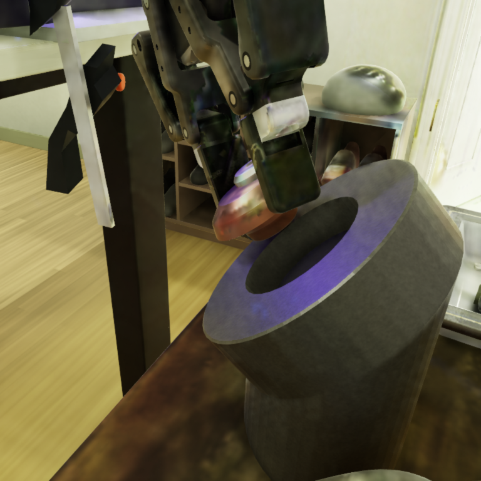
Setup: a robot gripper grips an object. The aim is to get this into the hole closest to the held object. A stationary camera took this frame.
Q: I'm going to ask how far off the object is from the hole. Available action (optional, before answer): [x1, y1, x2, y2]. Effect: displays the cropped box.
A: [180, 110, 430, 360]
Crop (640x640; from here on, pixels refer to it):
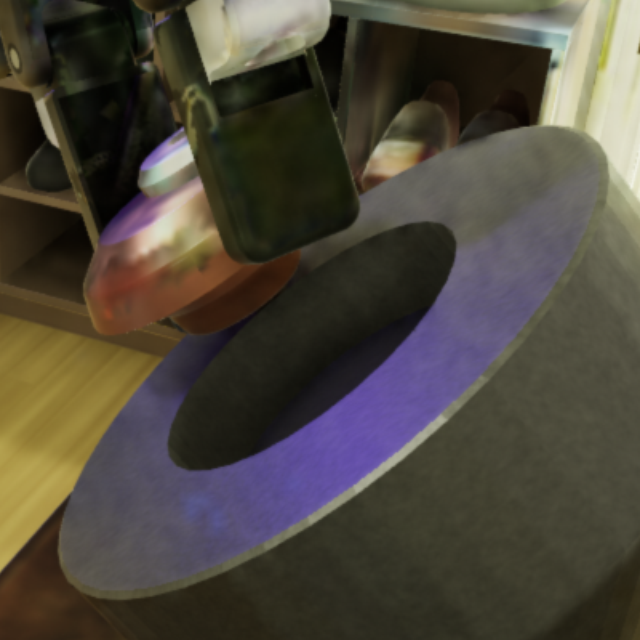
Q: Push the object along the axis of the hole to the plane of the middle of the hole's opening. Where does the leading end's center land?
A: (253, 303)
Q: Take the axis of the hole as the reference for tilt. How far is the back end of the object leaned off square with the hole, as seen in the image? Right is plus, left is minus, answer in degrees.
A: 3.9°
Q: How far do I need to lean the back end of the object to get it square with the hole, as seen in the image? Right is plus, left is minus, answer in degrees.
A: -3.9°
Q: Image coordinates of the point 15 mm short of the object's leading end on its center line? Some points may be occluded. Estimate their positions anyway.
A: (195, 225)
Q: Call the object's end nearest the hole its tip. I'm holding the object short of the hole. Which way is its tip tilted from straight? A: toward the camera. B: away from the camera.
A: B
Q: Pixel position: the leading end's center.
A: (245, 293)
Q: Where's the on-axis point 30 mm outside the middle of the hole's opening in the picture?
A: (174, 186)
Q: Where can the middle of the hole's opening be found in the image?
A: (304, 341)
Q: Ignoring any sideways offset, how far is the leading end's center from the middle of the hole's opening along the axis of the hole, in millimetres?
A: 2.2 mm
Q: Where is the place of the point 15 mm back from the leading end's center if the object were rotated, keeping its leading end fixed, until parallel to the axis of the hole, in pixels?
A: (190, 228)
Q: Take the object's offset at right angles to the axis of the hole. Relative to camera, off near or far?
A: Far
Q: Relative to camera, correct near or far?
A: Near
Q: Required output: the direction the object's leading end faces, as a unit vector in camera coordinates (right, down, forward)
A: [0.58, 0.76, 0.29]
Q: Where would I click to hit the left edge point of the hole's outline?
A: (168, 455)
